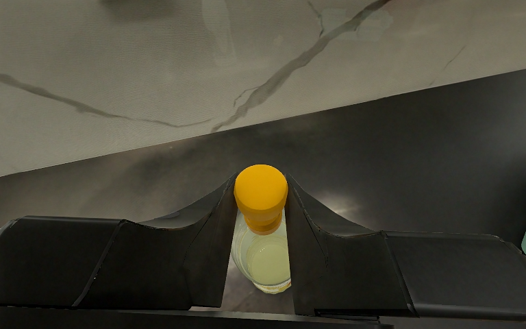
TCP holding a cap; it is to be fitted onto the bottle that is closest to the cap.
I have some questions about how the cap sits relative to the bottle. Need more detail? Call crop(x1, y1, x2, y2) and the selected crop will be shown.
crop(210, 150, 310, 250)
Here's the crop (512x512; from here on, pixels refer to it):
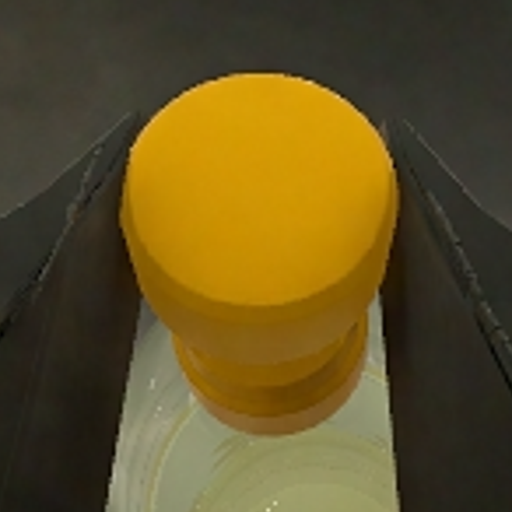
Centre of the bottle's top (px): (266, 299)
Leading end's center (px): (260, 239)
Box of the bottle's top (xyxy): [178, 220, 355, 387]
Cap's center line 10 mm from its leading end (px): (259, 204)
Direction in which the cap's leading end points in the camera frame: [0.01, 0.55, 0.84]
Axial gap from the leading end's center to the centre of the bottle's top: 26.4 mm
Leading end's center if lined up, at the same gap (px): (252, 216)
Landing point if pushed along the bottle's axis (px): (273, 320)
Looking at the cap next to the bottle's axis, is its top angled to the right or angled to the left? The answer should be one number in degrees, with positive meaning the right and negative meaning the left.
3
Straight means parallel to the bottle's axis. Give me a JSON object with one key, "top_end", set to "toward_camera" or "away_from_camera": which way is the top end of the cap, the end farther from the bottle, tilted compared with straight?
{"top_end": "toward_camera"}
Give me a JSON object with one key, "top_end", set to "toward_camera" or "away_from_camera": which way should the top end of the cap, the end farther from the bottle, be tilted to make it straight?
{"top_end": "away_from_camera"}
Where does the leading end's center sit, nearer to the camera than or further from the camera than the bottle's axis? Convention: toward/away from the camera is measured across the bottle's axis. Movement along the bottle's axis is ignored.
Nearer
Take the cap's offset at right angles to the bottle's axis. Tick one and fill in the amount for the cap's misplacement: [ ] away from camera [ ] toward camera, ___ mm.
Toward camera, 3.4 mm
